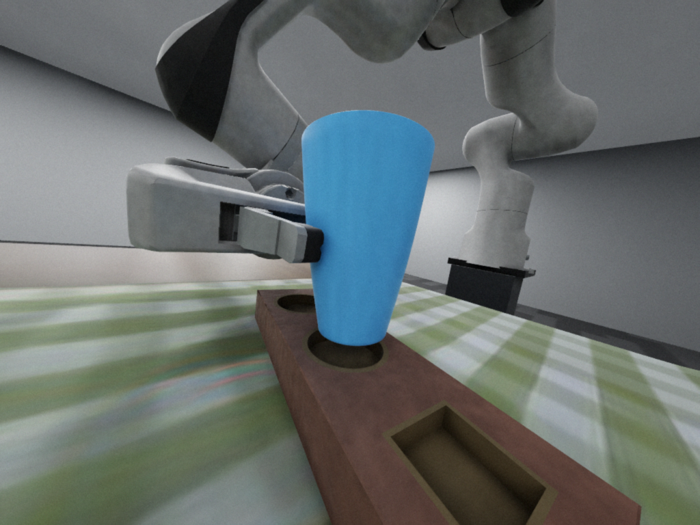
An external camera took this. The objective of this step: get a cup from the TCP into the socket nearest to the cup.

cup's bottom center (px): (351, 330)
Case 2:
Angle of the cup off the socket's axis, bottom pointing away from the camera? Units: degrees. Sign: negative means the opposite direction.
-2
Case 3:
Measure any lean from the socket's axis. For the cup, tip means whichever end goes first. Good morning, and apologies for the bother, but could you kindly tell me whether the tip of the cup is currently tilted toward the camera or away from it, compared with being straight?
Toward
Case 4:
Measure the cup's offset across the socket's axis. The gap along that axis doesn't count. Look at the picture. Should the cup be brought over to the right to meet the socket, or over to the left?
left
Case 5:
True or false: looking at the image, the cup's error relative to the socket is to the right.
True
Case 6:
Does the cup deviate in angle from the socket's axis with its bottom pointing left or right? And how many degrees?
right, 4°
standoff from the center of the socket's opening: 7 mm
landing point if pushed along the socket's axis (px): (350, 340)
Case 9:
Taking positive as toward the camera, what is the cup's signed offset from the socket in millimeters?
-5 mm
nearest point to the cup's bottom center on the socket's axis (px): (347, 333)
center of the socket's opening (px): (345, 343)
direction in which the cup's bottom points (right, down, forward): [-0.08, 0.99, 0.08]
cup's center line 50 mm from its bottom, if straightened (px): (363, 253)
